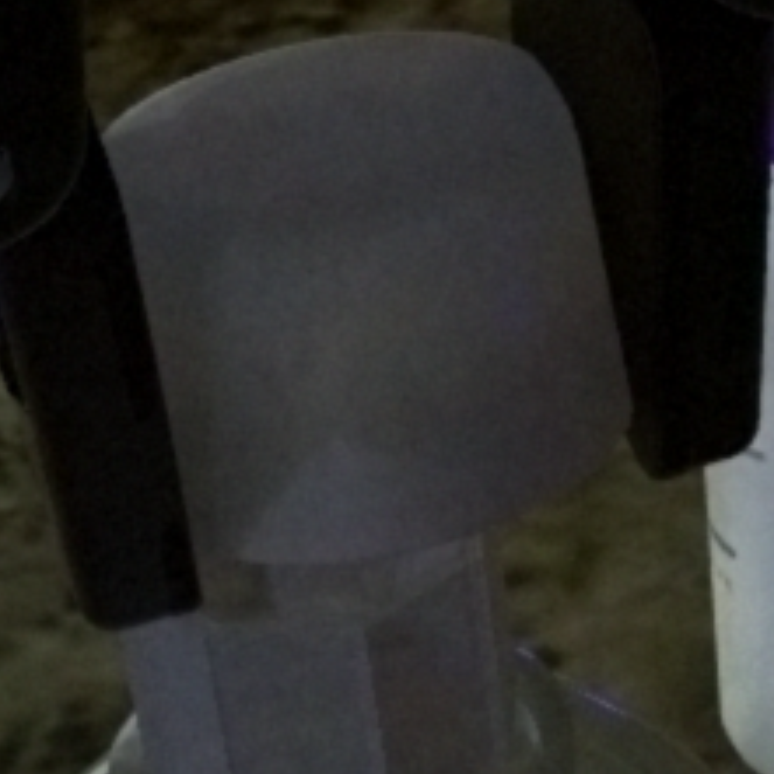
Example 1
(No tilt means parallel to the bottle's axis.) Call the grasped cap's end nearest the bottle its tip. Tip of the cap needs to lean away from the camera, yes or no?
Yes
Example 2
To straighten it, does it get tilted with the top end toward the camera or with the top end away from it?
Top toward
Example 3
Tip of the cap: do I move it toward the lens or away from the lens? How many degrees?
Away from the lens, 8.4°
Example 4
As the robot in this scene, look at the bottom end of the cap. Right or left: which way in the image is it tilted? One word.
right
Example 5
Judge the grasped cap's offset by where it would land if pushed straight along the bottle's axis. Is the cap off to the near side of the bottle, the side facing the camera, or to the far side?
near
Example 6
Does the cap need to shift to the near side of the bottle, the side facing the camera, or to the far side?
far
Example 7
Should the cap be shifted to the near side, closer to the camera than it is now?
No
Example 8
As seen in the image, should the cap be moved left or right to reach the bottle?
Left
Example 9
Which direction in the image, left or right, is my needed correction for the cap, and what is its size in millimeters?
Left, 5.4 mm
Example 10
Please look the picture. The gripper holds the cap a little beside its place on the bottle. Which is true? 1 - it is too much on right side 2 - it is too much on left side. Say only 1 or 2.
1
